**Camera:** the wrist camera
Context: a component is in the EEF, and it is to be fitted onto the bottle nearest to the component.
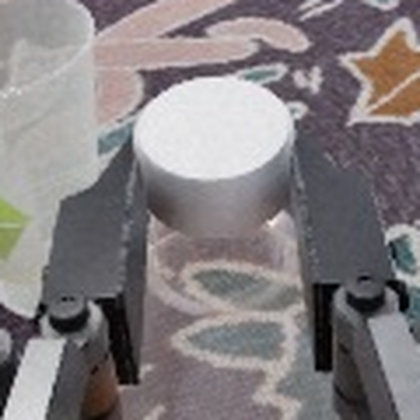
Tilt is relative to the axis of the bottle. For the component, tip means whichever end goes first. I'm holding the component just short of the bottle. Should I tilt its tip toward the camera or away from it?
Toward the camera.
